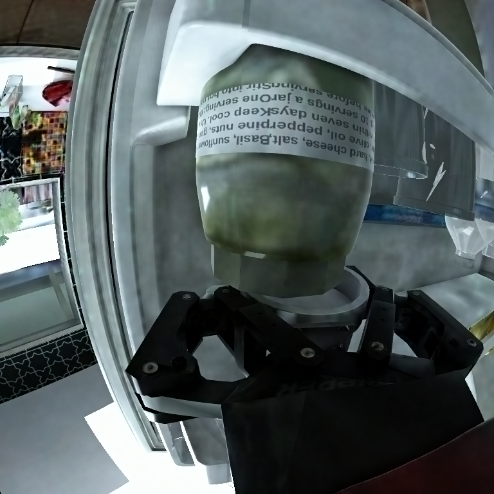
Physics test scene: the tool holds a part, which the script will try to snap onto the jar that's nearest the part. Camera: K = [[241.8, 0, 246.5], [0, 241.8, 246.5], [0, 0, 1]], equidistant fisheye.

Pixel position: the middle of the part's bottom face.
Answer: x=304, y=277
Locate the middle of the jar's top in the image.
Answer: x=276, y=267
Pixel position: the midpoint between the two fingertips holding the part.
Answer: x=293, y=273
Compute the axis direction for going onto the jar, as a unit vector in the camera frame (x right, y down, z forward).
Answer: [0.05, -0.96, -0.29]
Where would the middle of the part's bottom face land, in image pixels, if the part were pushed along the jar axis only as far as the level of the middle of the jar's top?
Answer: x=306, y=264
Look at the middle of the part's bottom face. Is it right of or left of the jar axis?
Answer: right
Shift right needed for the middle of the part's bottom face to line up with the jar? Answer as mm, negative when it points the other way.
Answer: -16.0
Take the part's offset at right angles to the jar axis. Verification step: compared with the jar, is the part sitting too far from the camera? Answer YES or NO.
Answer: YES
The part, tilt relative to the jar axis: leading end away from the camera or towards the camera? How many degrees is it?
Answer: towards, 1°
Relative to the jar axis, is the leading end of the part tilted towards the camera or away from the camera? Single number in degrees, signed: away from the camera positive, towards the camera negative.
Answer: -1
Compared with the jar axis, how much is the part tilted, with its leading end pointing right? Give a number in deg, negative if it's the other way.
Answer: -1
